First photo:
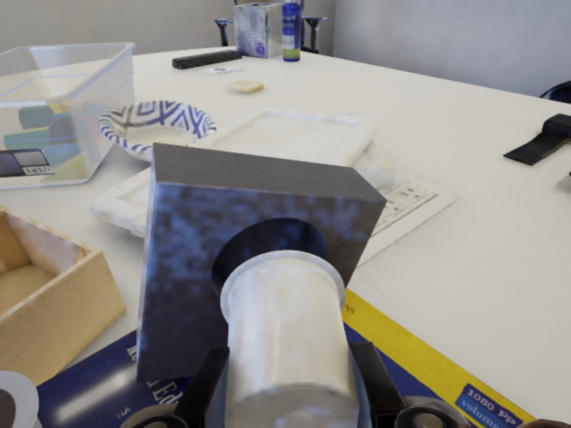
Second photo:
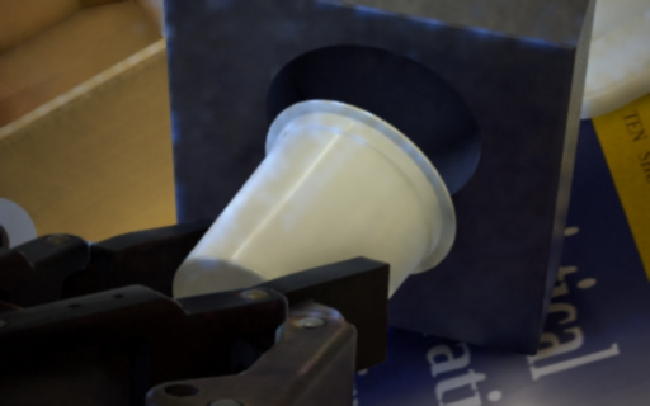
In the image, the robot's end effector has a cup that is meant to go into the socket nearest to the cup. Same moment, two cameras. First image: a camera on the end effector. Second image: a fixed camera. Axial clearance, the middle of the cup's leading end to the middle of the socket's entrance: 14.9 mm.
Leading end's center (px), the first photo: (283, 301)
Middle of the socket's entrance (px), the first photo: (271, 268)
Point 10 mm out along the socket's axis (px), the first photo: (279, 285)
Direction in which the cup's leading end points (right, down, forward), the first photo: [-0.06, -0.51, 0.86]
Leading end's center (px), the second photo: (360, 188)
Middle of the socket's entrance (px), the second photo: (372, 129)
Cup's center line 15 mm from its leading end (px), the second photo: (325, 231)
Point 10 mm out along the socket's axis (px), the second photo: (361, 160)
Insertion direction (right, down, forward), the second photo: [0.26, -0.71, 0.66]
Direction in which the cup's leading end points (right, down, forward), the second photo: [0.51, -0.62, 0.59]
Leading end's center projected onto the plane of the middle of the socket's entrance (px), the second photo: (376, 141)
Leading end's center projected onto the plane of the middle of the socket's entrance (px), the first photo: (272, 274)
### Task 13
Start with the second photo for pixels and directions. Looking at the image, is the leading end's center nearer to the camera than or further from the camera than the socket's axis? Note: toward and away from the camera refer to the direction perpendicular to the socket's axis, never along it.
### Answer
Further
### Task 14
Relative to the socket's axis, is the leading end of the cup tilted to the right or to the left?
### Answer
Right
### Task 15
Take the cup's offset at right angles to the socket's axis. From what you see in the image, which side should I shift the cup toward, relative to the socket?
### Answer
The left
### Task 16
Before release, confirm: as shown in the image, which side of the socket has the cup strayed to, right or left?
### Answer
Right
